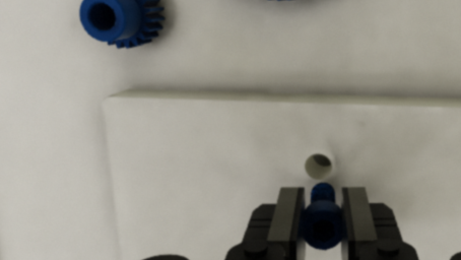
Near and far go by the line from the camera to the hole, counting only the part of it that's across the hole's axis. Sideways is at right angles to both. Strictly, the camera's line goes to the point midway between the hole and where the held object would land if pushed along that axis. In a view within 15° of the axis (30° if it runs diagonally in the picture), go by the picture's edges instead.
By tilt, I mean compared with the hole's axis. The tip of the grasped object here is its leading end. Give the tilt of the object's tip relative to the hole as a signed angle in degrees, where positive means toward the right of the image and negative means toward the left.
-9°
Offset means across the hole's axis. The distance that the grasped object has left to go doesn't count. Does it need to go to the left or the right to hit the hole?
left
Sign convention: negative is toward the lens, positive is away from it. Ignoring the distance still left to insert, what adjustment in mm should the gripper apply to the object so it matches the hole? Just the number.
-6.2
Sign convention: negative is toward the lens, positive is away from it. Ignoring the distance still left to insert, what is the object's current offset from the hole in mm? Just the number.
6.2
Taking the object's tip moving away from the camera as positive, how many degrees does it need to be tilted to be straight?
-4°
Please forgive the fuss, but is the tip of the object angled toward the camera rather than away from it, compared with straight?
No
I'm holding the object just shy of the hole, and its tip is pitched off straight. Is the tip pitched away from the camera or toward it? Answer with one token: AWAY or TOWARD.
AWAY
